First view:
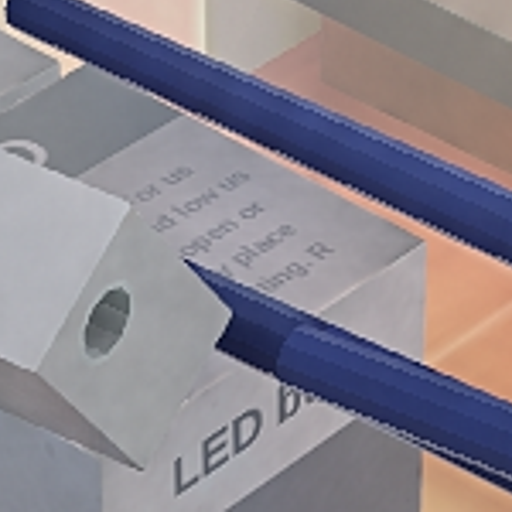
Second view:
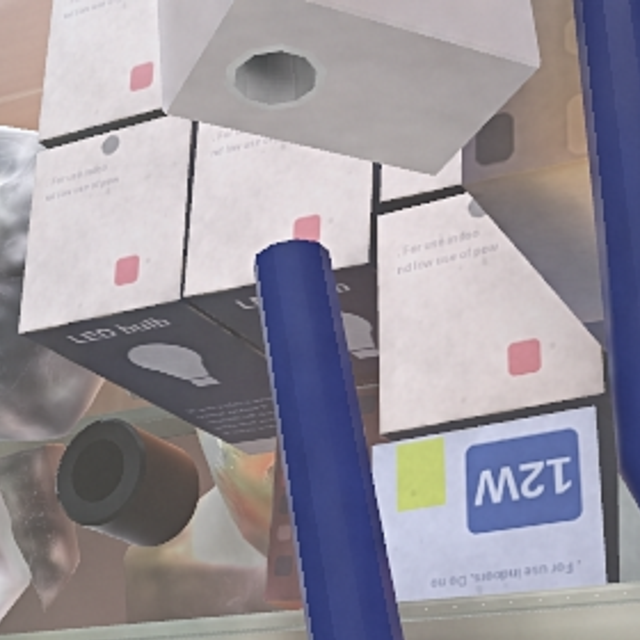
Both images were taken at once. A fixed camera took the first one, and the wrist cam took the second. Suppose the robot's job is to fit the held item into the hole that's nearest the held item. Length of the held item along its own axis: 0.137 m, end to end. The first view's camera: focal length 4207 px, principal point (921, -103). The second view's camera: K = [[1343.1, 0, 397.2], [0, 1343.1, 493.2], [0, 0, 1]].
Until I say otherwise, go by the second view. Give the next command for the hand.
Swing the held item's rear end 4° left, pivoting on its leading end. Move the held item 5.5 mm away from the camera. Then guide it straight in.
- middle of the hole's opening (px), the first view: (107, 323)
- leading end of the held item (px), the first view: (292, 355)
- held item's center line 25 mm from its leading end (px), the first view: (471, 425)
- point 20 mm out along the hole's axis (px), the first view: (238, 379)
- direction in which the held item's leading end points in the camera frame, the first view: [-0.90, -0.31, 0.30]
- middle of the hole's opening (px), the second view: (275, 78)
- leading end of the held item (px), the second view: (291, 259)
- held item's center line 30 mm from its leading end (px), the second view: (338, 534)
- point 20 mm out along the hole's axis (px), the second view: (288, 233)
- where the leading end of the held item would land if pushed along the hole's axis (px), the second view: (273, 46)
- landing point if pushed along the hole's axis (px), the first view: (119, 281)
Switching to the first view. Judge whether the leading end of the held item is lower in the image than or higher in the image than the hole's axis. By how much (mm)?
higher, 5.3 mm
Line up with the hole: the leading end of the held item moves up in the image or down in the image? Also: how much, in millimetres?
down, 5.3 mm
